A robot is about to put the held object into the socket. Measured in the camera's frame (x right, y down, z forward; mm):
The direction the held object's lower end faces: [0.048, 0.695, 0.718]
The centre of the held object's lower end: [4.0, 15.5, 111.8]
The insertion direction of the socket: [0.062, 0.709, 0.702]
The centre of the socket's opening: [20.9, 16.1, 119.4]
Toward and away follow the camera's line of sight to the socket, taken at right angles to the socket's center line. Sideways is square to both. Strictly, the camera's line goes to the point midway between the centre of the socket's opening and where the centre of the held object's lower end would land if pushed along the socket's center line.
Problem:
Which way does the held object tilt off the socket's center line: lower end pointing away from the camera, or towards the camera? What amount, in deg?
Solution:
1° away
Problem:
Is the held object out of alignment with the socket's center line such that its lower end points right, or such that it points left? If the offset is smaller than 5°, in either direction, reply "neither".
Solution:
neither
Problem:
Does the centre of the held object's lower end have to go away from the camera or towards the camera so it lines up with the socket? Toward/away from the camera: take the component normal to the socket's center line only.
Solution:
away
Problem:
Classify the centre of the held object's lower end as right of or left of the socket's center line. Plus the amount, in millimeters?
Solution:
16.0 mm left
